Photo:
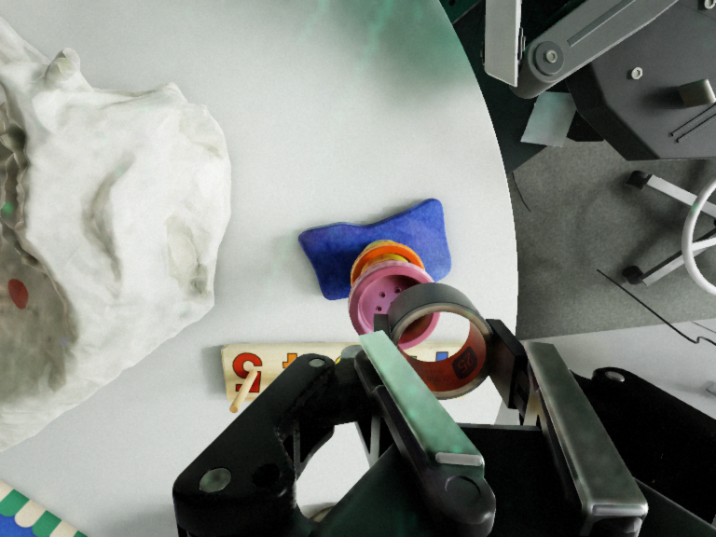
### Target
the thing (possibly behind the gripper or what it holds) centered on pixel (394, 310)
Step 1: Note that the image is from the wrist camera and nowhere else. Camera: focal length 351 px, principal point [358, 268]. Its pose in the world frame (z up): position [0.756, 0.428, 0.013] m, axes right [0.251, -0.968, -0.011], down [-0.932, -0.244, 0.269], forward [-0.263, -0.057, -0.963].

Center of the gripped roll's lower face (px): [430, 326]
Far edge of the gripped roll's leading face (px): [444, 367]
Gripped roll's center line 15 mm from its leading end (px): [436, 341]
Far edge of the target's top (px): [408, 349]
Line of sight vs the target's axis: 23 degrees
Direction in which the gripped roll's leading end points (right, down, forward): [0.03, -0.26, 0.96]
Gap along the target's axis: 1.7 cm
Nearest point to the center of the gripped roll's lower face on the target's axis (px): [398, 324]
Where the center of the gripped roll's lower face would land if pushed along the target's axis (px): [424, 313]
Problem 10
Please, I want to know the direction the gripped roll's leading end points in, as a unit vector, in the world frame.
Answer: [0.00, -0.02, -1.00]
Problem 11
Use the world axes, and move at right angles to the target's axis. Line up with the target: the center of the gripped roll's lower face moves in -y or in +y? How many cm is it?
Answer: 1.6 cm +y
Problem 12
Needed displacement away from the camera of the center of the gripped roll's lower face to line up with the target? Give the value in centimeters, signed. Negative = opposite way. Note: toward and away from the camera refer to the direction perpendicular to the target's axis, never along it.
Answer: -0.7
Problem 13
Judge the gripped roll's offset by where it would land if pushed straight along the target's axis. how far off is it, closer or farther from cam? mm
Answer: farther, 7 mm
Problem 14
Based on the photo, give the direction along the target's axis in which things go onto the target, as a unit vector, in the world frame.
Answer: [0.00, 0.00, -1.00]
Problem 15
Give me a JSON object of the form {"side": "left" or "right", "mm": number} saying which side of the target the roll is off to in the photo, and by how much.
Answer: {"side": "right", "mm": 15}
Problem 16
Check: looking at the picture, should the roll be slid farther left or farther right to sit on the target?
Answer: Farther left
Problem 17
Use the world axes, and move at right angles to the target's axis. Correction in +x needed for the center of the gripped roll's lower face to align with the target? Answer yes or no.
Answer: No
